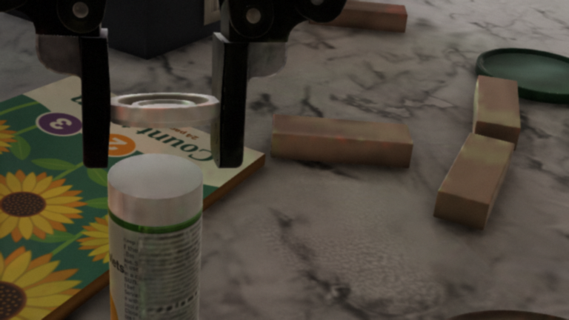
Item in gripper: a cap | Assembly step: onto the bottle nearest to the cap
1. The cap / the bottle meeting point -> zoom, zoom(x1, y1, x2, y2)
zoom(90, 20, 280, 210)
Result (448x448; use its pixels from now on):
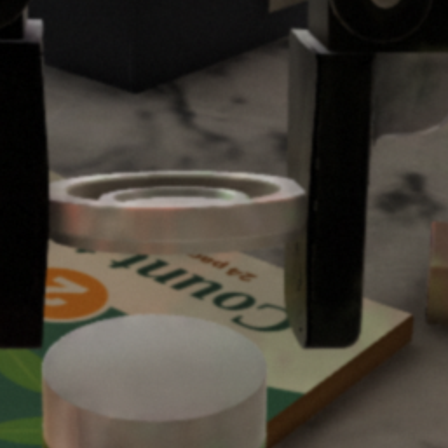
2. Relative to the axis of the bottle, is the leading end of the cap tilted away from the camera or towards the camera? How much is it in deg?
16° towards
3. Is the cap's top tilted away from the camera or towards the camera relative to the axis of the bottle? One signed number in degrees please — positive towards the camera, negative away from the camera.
-16
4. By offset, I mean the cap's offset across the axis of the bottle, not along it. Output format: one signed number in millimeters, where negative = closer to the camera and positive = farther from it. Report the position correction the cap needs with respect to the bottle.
2.1
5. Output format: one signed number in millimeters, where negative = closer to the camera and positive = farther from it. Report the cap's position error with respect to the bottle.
-2.1
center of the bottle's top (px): (156, 364)
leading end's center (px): (175, 234)
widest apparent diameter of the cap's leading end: 256 px
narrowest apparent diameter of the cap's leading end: 41 px
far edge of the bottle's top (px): (157, 312)
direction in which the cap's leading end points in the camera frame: [-0.01, 0.98, 0.21]
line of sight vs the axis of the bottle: 61°
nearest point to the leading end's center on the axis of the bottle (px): (157, 226)
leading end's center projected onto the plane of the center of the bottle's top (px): (172, 372)
